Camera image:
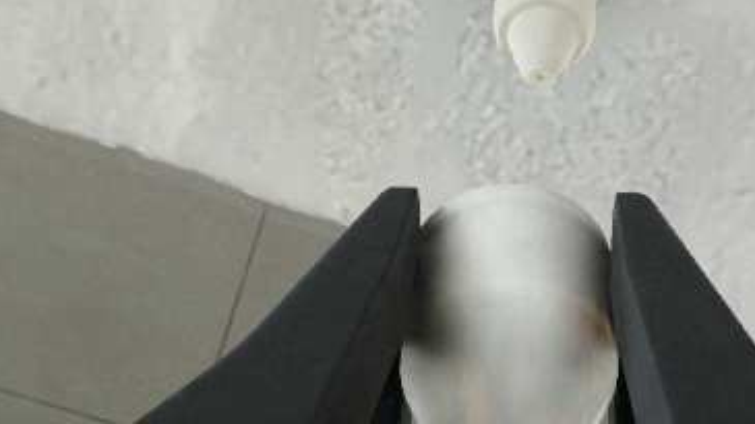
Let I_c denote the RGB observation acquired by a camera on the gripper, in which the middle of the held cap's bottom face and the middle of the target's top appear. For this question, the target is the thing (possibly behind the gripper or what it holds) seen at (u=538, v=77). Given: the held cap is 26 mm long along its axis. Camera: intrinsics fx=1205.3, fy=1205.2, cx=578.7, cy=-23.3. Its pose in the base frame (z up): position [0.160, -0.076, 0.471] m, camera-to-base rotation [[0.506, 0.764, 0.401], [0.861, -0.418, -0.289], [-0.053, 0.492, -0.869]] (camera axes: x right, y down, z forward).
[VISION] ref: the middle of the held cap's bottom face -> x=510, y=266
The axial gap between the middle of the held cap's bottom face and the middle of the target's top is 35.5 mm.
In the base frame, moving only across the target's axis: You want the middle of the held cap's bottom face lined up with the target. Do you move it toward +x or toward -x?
+x
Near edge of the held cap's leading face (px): x=521, y=181
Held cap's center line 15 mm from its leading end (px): x=509, y=376
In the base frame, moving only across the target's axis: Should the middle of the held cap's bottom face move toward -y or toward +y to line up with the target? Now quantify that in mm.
-y, 1 mm
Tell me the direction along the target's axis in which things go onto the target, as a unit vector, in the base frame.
[0.00, 0.00, -1.00]
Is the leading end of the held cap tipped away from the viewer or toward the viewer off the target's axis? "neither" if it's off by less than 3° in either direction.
Away
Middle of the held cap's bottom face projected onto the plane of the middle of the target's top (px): x=540, y=61
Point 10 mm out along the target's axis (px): x=531, y=126
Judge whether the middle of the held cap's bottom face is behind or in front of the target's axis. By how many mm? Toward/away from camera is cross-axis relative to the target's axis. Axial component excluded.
In front, 2 mm
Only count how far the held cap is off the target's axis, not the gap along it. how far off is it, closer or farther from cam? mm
closer, 2 mm
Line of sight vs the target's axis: 35°
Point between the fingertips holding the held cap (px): x=516, y=239
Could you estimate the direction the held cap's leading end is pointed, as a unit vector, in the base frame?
[0.03, -0.14, -0.99]
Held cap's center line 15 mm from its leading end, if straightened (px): x=492, y=390
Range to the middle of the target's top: 14.8 cm
